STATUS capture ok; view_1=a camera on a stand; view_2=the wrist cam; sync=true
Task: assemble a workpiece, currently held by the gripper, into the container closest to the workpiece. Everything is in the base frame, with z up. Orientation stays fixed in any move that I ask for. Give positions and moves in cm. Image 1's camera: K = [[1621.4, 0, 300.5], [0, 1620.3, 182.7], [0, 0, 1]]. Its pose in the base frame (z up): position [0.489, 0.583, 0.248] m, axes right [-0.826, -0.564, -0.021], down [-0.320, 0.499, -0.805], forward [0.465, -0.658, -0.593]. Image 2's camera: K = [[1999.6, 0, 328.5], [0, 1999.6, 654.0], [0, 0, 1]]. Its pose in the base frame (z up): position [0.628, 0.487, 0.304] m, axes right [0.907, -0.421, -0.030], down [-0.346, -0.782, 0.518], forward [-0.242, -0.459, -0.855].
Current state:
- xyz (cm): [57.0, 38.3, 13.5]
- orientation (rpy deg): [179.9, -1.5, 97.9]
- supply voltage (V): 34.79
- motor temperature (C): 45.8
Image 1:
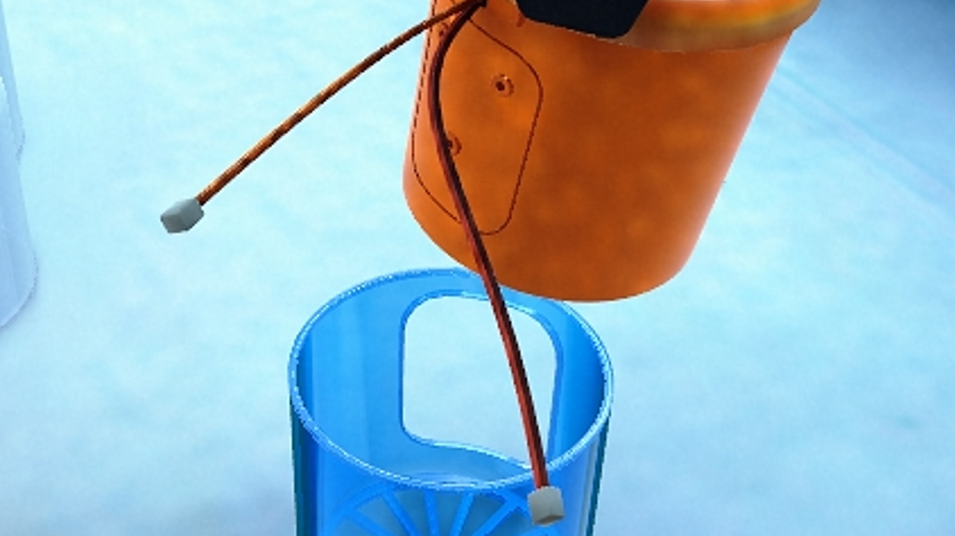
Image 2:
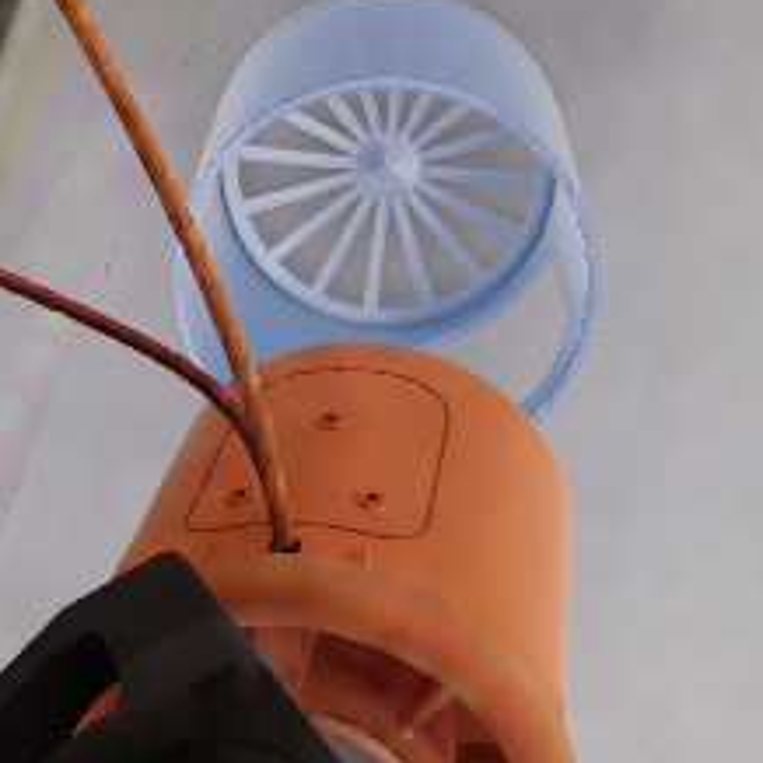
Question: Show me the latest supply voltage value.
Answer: 34.79 V
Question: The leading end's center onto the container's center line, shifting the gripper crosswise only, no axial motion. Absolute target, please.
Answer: [57.9, 39.8, 13.5]
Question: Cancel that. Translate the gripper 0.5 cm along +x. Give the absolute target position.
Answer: [57.5, 38.3, 13.5]
